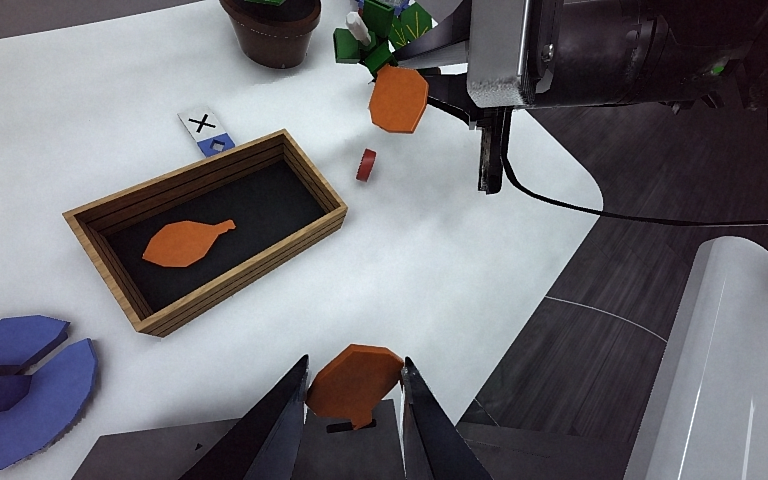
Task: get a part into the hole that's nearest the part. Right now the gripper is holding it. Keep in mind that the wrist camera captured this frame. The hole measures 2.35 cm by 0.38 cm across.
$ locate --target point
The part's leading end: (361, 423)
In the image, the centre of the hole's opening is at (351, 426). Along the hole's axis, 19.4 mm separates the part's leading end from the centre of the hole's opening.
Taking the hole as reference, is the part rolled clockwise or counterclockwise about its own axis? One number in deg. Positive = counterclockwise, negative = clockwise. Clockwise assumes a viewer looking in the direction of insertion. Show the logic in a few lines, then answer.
Across its leading end, its midline runs from (352, 427) to (370, 419)
Matched to the hole, that would run from (351, 424) to (371, 421)
So it's rolled about 15° counterclockwise
Answer: 15
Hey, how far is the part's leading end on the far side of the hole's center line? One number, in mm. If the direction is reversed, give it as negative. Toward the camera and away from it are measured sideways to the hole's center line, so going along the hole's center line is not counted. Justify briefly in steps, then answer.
Leading end at (361, 423), hole at (351, 426)
Gap along the axis ≈ 19.4 mm
Pushed straight in, it lands at (363, 448)
Its miss has a component of 24.1 px to the near side
Scale that way ≈ 2.33 px/mm
Offset = 24.1 / 2.33 = 10.3 mm
Answer: -10.3
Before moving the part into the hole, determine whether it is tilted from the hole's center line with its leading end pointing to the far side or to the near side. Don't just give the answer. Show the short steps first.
If it were straight, the part would be seen about 29° from end-on
It's seen about 19° from end-on
Its back end leans 29 - 19 = 10° to the near side, so its leading end points to the far side
Answer: far side
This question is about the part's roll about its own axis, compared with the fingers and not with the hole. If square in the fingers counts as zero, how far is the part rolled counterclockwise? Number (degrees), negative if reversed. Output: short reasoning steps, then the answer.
Across its leading end, its midline runs from (352, 427) to (370, 419)
Square in the fingers, that would run from (351, 423) to (371, 423)
So it's rolled about 22° counterclockwise
Answer: 22
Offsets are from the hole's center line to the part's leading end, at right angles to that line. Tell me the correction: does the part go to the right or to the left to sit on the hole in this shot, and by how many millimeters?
To the left, 4.5 millimeters
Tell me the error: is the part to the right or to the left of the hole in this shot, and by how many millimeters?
To the right, 4.5 millimeters
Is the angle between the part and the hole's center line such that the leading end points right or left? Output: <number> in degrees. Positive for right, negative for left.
1
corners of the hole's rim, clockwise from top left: (326, 425), (375, 418), (376, 426), (325, 433)
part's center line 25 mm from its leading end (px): (358, 396)
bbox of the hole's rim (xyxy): [325, 418, 376, 433]
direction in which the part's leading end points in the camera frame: [0.00, 0.77, 0.64]
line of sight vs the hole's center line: 29 degrees
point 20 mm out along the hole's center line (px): (348, 400)
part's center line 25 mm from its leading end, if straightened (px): (358, 384)
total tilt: 10 degrees
